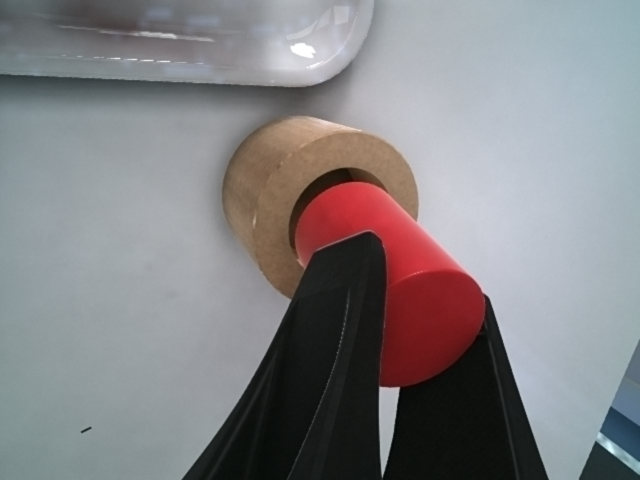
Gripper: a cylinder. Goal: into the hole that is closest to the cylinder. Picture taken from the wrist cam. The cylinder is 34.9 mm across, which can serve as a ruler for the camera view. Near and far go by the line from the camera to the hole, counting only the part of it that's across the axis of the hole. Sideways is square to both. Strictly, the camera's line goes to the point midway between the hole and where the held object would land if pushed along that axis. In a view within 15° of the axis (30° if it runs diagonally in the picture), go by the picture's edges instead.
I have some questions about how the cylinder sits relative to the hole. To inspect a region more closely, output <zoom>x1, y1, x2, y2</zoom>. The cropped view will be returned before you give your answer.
<zoom>180, 70, 490, 380</zoom>
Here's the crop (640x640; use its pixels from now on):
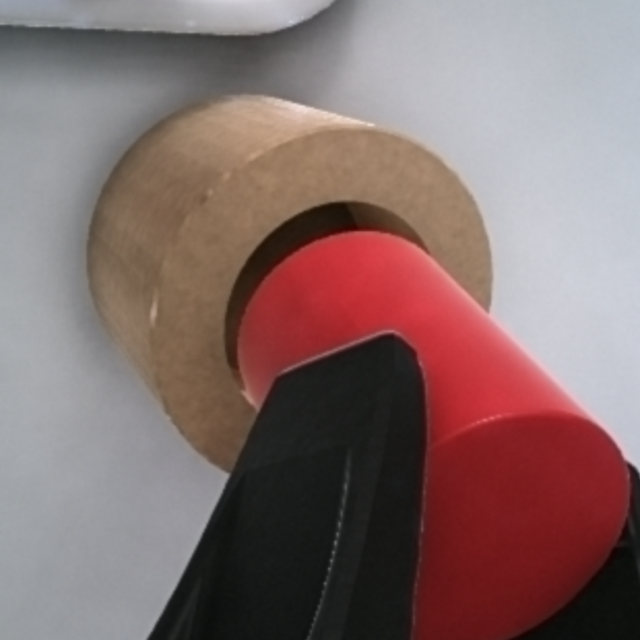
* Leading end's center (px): (346, 334)
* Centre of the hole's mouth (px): (336, 319)
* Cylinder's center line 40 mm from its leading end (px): (457, 494)
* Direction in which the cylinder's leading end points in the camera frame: [-0.28, -0.49, 0.83]
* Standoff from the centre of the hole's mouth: 12.6 mm
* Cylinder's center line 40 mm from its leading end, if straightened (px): (502, 445)
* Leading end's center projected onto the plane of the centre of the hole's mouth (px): (311, 310)
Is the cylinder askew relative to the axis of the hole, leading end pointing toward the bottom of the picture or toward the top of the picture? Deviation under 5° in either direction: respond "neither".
Up
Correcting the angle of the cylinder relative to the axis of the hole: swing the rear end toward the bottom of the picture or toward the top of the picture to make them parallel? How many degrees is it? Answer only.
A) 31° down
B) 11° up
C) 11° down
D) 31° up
B
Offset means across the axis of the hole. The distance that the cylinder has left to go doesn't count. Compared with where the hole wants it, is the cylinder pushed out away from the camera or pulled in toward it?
Pulled in
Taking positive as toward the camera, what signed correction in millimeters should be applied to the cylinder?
-5.1 mm
